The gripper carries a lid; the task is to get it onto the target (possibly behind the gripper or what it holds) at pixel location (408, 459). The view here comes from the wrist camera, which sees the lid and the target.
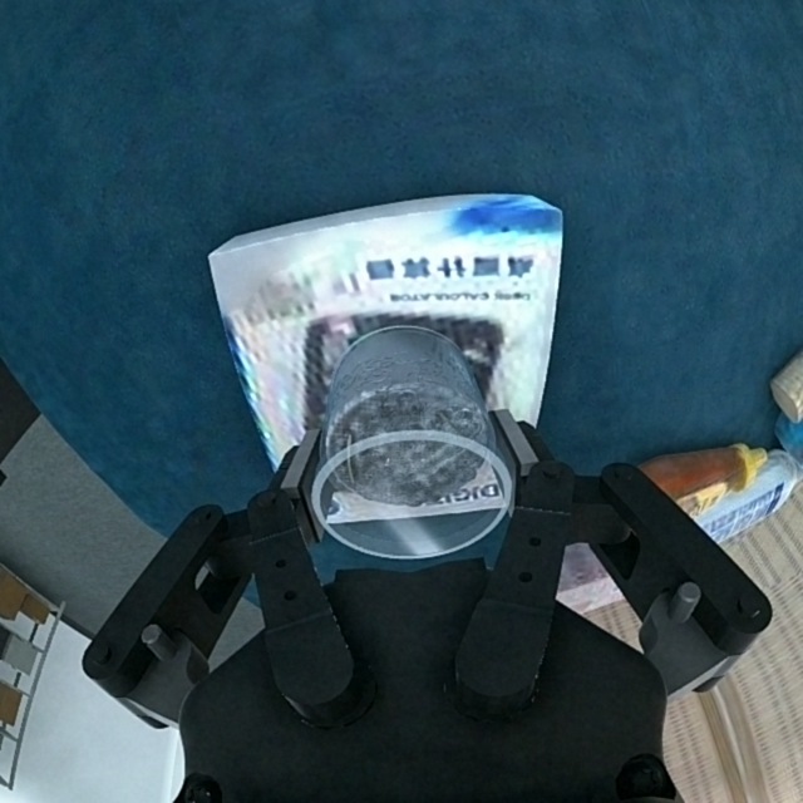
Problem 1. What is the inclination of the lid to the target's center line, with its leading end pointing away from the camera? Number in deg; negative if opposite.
-1
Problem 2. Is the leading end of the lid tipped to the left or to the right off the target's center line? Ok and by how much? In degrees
right, 1°
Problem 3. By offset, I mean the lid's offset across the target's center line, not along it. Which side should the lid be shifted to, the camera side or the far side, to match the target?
The camera side, 2.4 mm.
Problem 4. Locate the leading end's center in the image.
x=411, y=490
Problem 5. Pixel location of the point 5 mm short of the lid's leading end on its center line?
x=412, y=502
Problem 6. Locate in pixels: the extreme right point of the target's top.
x=496, y=450
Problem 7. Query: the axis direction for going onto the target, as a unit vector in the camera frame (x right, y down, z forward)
[-0.05, -0.58, 0.81]
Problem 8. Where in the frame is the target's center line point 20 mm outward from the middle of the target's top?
x=413, y=507
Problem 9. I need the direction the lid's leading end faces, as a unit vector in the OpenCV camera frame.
[-0.03, -0.59, 0.80]
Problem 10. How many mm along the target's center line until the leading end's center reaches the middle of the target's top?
11.4 mm
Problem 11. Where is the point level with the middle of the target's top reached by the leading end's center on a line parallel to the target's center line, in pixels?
x=409, y=464
